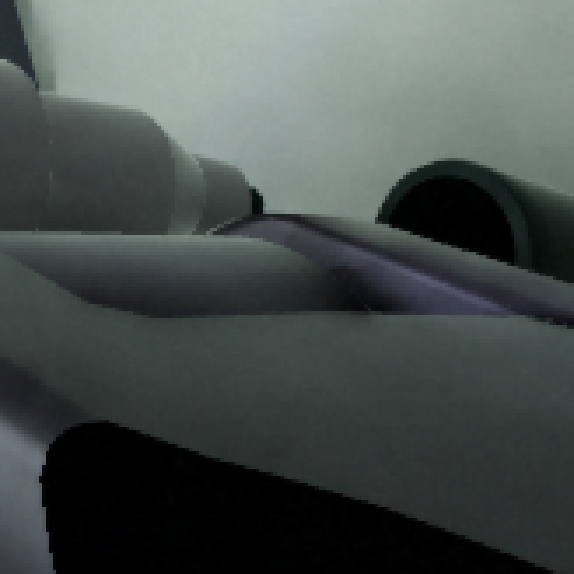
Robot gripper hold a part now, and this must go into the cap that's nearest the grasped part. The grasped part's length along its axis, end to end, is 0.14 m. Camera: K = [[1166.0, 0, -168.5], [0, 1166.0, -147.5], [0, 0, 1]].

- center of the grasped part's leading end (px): (256, 205)
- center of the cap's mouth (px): (446, 252)
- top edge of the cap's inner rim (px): (458, 176)
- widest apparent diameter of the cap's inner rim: 156 px
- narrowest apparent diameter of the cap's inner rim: 132 px
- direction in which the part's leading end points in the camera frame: [0.89, 0.23, 0.40]
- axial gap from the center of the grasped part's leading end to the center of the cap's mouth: 16.6 mm
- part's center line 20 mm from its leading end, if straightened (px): (80, 157)
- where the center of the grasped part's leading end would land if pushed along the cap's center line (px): (386, 241)
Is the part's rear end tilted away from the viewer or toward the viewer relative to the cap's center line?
toward
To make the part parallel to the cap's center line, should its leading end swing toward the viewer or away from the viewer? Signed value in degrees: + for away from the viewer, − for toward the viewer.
-3
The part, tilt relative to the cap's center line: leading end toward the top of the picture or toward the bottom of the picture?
up
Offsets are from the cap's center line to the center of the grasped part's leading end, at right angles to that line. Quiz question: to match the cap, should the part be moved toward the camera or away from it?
Toward it
